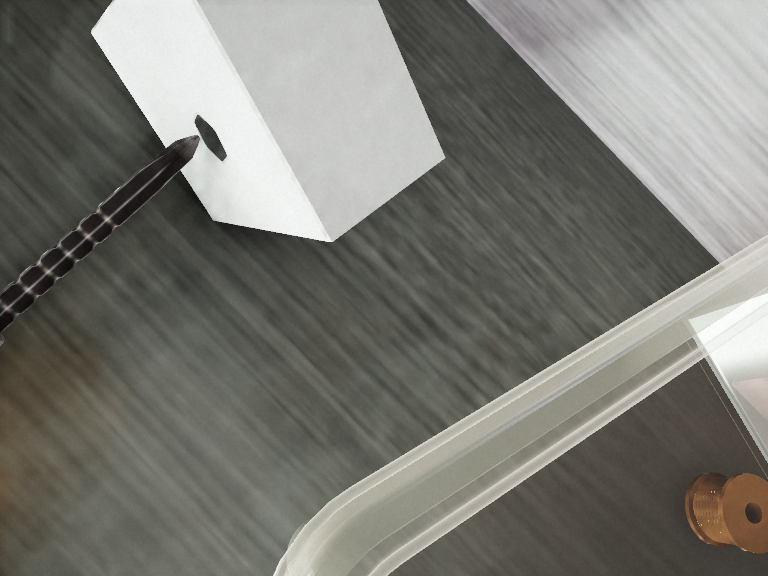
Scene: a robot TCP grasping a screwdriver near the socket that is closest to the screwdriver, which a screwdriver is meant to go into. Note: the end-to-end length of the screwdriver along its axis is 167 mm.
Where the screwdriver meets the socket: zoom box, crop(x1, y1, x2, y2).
crop(70, 50, 260, 240)
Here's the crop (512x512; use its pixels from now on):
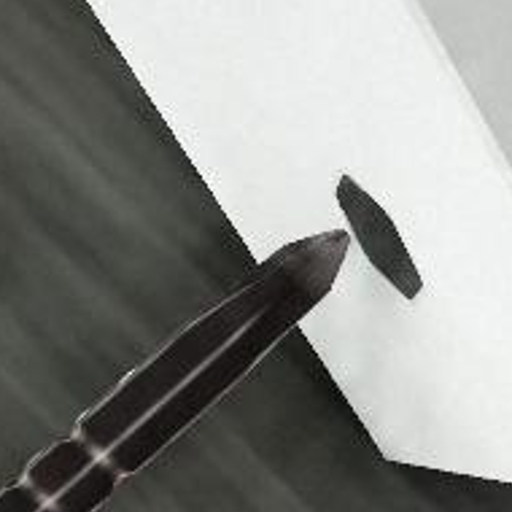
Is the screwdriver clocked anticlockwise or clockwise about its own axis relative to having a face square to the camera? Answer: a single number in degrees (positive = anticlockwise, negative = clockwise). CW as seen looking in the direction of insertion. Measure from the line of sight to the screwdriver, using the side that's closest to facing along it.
-20
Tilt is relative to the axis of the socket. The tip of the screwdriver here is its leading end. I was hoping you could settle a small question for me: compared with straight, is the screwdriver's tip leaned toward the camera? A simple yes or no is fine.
Yes
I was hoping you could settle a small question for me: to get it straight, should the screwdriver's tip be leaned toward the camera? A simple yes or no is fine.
No
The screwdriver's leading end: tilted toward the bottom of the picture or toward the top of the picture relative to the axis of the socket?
up
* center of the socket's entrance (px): [378, 238]
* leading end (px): [346, 232]
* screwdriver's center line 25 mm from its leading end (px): [105, 447]
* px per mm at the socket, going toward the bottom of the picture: 13.2
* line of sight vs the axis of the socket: 73°
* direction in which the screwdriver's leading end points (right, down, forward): [0.68, -0.71, 0.19]
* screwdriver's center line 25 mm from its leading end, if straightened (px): [64, 399]
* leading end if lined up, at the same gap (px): [357, 251]
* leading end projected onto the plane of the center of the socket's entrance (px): [368, 219]
